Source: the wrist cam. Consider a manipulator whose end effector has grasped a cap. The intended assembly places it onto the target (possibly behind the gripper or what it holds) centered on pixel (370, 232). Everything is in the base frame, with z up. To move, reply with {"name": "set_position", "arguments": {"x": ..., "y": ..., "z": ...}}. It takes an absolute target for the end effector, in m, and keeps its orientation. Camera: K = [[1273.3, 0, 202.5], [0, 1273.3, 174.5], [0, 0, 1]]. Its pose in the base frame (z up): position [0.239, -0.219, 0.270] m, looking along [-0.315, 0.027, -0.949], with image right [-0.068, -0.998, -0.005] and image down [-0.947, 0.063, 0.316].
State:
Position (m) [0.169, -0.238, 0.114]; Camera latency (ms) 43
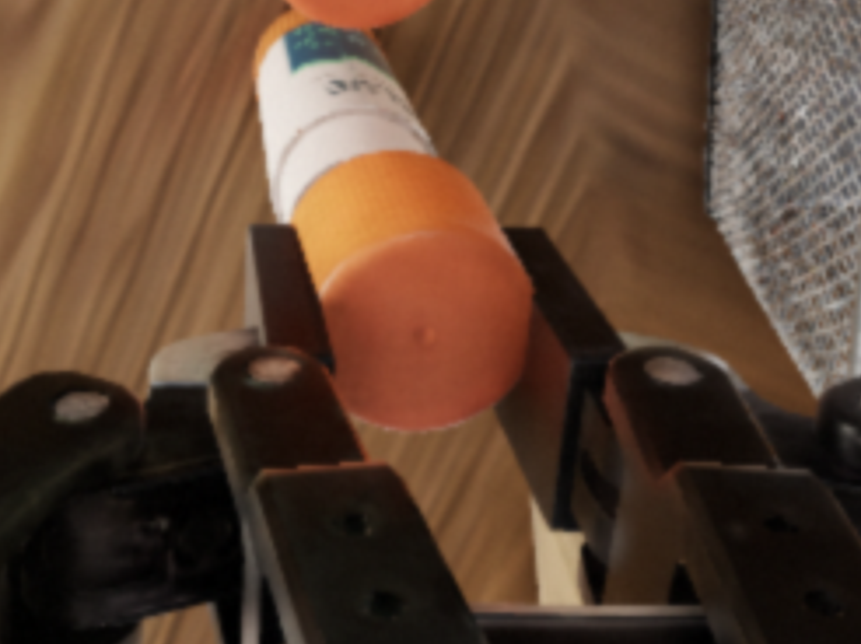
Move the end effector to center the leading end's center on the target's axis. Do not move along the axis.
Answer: {"name": "set_position", "arguments": {"x": 0.166, "y": -0.237, "z": 0.114}}
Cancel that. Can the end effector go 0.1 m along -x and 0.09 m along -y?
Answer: {"name": "set_position", "arguments": {"x": 0.069, "y": -0.328, "z": 0.114}}
